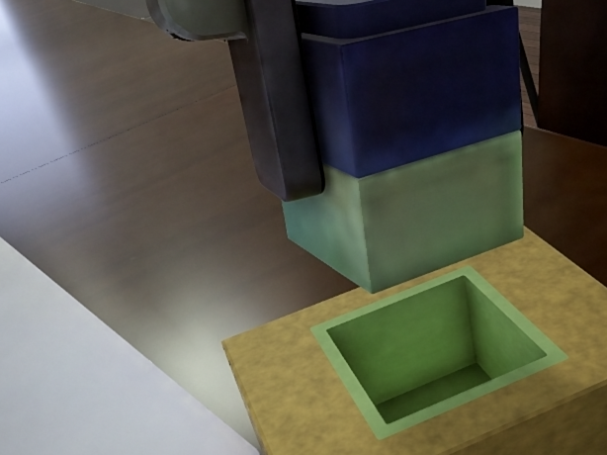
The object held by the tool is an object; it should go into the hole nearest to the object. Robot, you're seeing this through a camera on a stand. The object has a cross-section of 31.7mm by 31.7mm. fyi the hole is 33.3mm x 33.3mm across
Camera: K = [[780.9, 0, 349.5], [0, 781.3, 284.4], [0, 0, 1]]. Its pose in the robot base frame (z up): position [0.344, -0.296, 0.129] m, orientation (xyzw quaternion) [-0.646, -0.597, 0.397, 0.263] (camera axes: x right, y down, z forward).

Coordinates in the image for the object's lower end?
(400, 238)

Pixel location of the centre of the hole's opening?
(429, 341)

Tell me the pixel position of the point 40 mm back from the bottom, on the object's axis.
(378, 12)

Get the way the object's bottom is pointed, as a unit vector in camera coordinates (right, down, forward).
[0.12, 0.89, 0.44]

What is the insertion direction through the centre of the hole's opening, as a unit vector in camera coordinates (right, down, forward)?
[0.20, 0.81, 0.55]

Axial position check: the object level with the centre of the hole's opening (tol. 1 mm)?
no

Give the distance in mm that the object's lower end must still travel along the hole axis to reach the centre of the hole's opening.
24 mm

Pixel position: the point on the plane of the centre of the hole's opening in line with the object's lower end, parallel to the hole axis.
(420, 339)

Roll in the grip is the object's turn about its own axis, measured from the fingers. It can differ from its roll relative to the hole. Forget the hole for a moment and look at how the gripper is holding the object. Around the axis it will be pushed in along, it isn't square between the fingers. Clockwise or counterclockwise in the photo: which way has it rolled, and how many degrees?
counterclockwise, 9 degrees

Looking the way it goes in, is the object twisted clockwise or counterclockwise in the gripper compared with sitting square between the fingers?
It's twisted counterclockwise in the gripper.

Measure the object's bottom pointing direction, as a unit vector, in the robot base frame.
[0.13, -0.07, -0.99]

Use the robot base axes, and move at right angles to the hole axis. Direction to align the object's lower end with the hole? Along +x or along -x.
+x

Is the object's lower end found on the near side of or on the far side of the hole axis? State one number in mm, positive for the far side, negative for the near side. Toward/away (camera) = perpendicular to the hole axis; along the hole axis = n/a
+1

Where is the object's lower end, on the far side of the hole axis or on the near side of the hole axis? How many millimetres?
far side, 1 mm

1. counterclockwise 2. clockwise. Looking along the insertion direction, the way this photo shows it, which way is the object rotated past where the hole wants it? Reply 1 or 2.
1

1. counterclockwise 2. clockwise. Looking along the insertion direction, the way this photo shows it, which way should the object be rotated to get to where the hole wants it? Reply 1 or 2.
2

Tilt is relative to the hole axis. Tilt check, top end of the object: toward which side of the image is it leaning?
Right

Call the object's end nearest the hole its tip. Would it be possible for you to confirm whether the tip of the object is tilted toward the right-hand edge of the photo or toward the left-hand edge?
It is tilted toward the left-hand edge.

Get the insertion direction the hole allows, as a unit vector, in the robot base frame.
[0.00, 0.00, -1.00]

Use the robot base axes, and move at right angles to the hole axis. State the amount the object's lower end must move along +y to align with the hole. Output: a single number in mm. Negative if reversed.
+2

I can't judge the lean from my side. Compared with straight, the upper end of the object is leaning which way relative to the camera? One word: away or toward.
away

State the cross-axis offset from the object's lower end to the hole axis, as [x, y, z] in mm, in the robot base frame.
[1.2, 1.8, 0.0]
